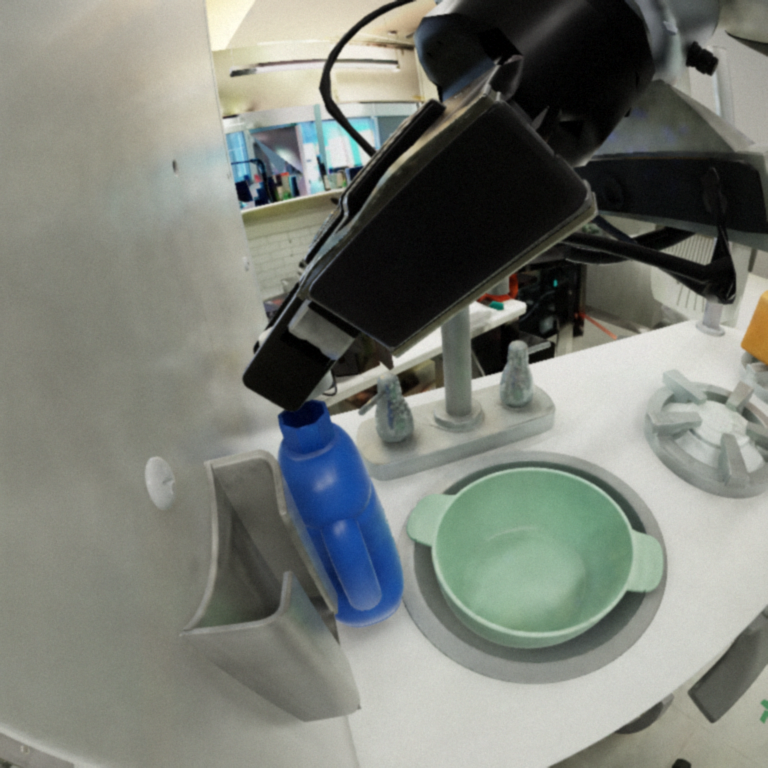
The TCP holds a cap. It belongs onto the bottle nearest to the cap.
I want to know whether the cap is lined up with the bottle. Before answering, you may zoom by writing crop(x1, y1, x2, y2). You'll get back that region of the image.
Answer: crop(260, 340, 380, 460)
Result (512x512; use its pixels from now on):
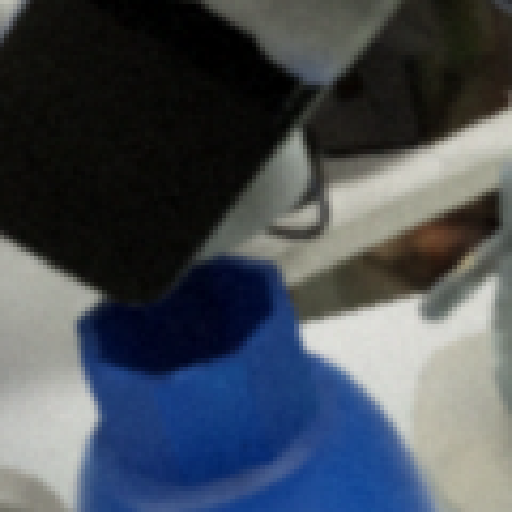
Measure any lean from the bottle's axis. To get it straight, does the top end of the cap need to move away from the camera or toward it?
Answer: Toward
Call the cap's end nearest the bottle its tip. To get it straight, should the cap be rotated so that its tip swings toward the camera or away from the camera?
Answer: Away from the camera
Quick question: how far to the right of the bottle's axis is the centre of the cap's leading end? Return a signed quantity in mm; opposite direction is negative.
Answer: 1.7
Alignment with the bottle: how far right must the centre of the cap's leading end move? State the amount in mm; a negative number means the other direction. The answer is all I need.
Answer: -1.7
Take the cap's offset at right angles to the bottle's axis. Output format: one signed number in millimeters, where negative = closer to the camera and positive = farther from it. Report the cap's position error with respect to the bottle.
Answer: 6.2
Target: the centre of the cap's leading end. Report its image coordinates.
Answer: (171, 208)
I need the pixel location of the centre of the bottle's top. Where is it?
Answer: (183, 314)
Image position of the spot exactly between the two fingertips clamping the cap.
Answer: (59, 168)
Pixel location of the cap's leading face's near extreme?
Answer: (191, 273)
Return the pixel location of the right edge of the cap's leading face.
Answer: (309, 167)
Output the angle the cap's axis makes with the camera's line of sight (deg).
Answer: 64°
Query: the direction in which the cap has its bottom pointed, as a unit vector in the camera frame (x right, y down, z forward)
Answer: [0.15, 0.87, 0.47]
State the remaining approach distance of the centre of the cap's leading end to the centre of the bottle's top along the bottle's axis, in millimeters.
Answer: 6.9 mm
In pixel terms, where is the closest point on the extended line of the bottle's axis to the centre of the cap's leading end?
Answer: (162, 247)
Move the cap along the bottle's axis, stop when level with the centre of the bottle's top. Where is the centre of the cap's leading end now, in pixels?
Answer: (190, 273)
